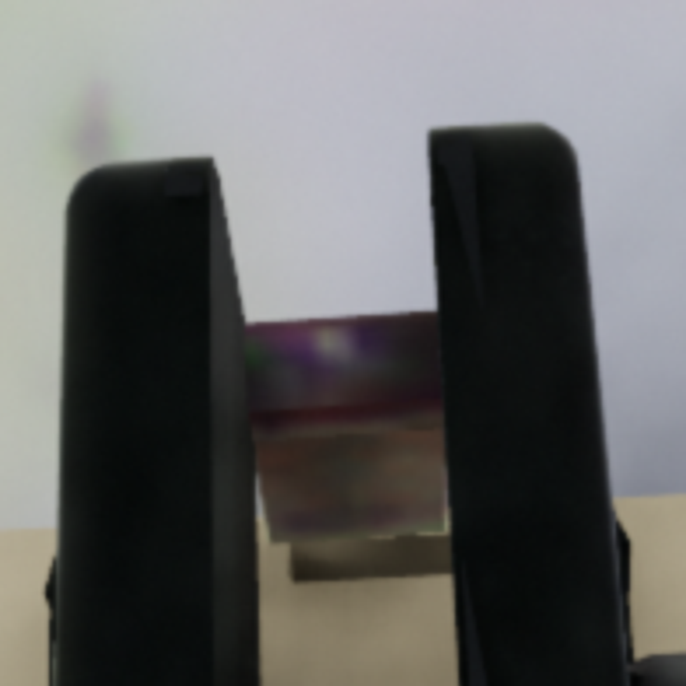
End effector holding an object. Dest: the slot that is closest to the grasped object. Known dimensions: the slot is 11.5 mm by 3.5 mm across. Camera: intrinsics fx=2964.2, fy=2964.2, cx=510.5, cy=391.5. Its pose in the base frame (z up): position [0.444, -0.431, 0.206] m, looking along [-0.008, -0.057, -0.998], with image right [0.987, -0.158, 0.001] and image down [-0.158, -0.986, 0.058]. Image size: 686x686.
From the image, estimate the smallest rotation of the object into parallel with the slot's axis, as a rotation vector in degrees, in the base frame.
[-24, 1, 2]
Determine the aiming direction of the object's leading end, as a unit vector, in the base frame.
[-0.09, -0.51, -0.86]
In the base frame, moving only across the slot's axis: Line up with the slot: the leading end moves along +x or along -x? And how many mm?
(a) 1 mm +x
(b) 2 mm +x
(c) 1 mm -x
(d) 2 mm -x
b
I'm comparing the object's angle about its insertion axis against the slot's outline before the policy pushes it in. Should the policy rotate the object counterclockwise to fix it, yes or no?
No.
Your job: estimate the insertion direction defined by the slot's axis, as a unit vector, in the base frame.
[-0.09, -0.82, -0.57]
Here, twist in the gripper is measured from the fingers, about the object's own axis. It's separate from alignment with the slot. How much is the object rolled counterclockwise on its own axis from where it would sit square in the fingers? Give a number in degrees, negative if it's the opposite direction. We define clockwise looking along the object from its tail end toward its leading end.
1
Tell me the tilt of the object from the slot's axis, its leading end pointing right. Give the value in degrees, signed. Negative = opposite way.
0
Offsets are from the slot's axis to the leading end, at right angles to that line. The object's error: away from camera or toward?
Toward the camera.
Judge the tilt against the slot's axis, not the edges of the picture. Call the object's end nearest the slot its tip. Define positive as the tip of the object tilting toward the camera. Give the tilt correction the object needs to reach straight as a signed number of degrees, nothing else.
24
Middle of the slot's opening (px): x=389, y=557
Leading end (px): x=356, y=524
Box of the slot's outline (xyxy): [287, 532, 491, 583]
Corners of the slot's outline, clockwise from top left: x=289, y=542, x=490, y=532, x=491, y=572, x=287, y=583
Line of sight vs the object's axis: 25 degrees
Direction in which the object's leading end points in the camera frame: [-0.01, 0.47, 0.88]
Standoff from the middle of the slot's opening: 4 mm
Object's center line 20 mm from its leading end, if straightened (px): x=328, y=226
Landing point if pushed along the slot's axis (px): x=362, y=584
